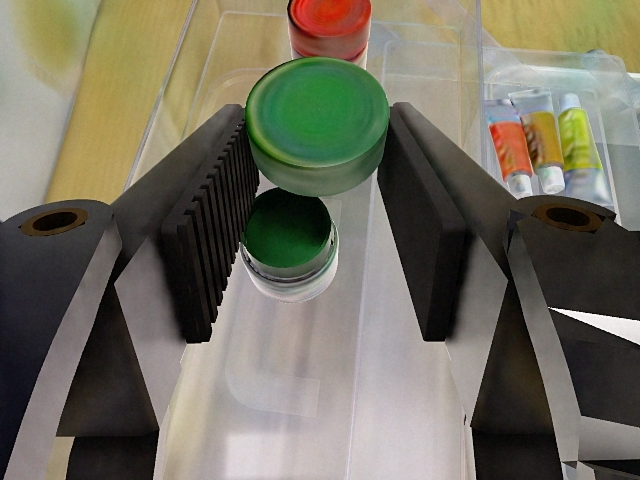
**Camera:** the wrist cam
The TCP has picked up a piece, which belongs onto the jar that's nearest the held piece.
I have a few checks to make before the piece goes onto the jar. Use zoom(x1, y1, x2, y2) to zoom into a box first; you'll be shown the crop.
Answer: zoom(230, 90, 500, 360)
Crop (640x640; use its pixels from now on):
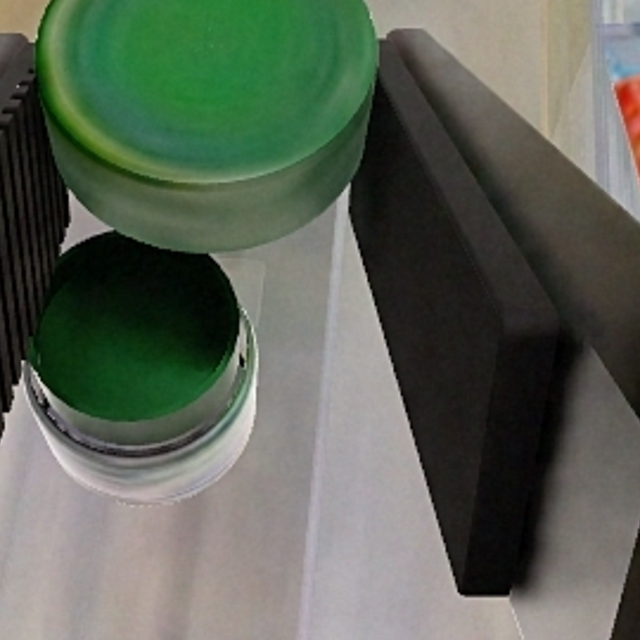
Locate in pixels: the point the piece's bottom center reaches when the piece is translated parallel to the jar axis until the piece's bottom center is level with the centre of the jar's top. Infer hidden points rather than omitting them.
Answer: x=214, y=258
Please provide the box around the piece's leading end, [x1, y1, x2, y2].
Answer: [49, 0, 366, 254]
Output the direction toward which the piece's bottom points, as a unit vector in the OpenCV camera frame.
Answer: [0.02, 0.43, 0.90]
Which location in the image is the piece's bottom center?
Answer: x=208, y=119
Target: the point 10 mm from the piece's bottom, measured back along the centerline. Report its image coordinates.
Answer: x=205, y=53
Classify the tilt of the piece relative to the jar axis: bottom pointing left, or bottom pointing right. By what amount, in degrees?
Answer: 0 degrees
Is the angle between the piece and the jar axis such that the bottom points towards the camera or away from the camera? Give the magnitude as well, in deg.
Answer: Towards, 1 degree
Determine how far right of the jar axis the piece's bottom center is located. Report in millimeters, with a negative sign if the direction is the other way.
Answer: 11.7
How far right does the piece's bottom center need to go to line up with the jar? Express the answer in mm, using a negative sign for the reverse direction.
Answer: -11.7
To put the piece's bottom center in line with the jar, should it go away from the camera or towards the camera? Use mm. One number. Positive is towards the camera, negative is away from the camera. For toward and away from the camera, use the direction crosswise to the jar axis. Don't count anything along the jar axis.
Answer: 7.8
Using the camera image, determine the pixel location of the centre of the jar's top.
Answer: x=131, y=320
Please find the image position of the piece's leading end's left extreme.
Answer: x=49, y=136
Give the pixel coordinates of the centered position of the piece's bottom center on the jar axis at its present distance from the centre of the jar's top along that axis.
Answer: x=104, y=192
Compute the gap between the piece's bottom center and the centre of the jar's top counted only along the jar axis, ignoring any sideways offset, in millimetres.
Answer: 29.4 mm
